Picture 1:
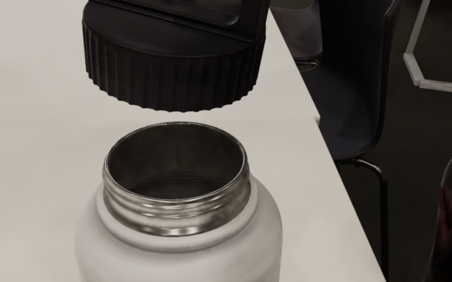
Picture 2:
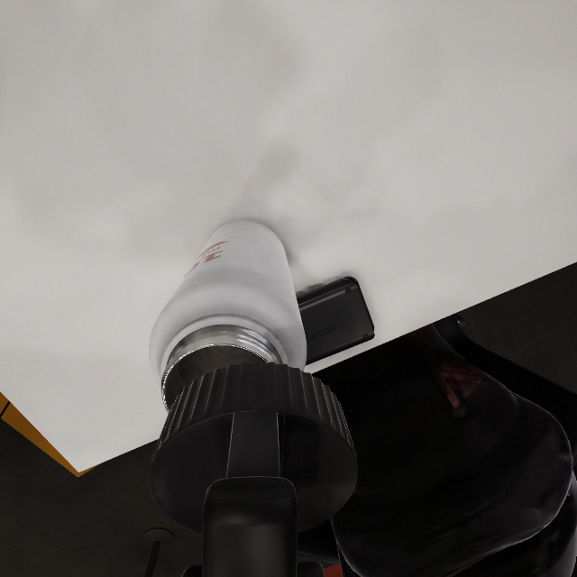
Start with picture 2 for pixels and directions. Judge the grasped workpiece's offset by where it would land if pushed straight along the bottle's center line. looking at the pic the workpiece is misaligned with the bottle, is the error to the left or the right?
to the right

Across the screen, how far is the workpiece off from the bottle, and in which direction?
15.9 mm to the right

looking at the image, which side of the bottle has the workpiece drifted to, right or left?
right

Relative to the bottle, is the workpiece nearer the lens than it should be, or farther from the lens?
Nearer

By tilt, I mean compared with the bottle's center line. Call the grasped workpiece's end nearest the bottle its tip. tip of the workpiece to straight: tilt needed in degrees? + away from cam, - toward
+6°
